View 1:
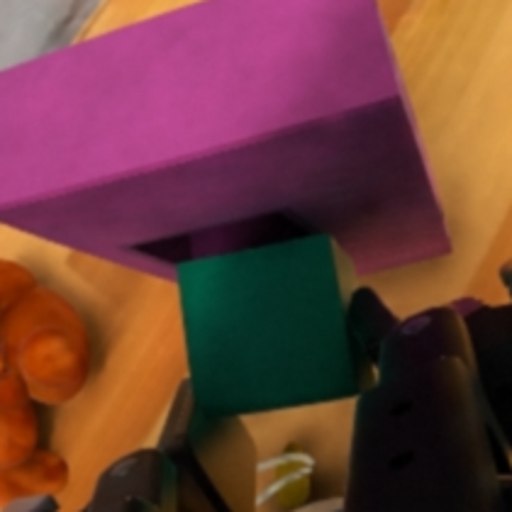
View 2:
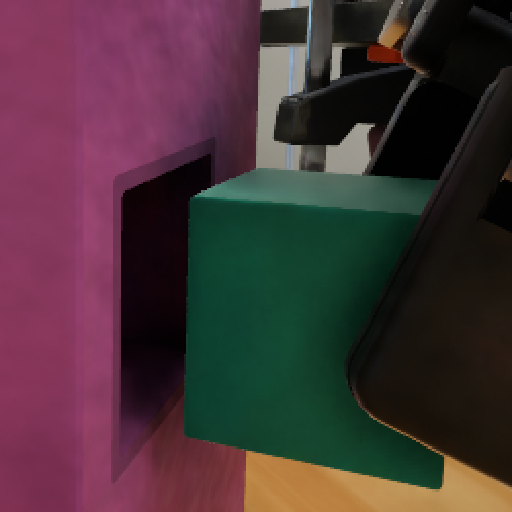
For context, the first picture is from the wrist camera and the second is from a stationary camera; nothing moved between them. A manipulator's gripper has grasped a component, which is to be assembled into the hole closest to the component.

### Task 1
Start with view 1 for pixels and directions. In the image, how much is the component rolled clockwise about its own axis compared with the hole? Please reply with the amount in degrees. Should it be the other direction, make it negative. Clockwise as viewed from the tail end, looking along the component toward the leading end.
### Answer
2.7
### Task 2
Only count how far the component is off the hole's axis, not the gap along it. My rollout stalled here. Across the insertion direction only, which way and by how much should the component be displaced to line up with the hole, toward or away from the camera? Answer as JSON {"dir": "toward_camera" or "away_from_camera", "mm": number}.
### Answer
{"dir": "away_from_camera", "mm": 0.7}
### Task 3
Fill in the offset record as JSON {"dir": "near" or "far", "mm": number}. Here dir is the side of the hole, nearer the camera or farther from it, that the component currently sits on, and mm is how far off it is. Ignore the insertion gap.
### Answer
{"dir": "near", "mm": 0.7}
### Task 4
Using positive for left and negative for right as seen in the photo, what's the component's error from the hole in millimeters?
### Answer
-7.3 mm
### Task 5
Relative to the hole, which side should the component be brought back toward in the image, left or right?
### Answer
Left
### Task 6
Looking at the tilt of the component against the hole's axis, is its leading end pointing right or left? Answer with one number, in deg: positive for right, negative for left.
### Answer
0.8
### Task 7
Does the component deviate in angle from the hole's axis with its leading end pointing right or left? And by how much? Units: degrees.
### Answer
right, 0.8 deg
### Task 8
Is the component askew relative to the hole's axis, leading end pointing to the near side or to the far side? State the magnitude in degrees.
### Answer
far side, 0.4 deg
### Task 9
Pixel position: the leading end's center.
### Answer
(270, 262)
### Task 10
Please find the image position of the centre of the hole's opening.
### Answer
(231, 245)
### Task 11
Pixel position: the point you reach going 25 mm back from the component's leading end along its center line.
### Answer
(290, 386)
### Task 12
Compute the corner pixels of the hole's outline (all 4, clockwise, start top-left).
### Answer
(128, 247), (280, 211), (321, 242), (193, 271)
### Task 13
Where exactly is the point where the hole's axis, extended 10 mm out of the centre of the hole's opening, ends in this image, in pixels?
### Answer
(238, 293)
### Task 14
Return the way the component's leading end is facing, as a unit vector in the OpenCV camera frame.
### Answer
[-0.16, -0.88, 0.44]
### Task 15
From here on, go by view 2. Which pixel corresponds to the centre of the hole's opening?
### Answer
(171, 286)
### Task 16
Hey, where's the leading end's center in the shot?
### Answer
(223, 286)
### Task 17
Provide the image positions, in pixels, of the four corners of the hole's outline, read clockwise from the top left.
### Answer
(121, 192), (211, 152), (206, 353), (119, 459)
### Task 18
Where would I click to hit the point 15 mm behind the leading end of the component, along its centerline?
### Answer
(336, 301)
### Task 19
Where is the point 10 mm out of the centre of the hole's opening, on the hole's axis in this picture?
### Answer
(247, 297)
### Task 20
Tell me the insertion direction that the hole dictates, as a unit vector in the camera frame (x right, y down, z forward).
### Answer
[-0.94, -0.07, 0.34]
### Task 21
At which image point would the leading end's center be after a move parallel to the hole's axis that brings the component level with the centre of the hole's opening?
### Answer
(190, 281)
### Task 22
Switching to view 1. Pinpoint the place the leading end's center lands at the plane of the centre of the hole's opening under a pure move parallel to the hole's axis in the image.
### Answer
(267, 239)
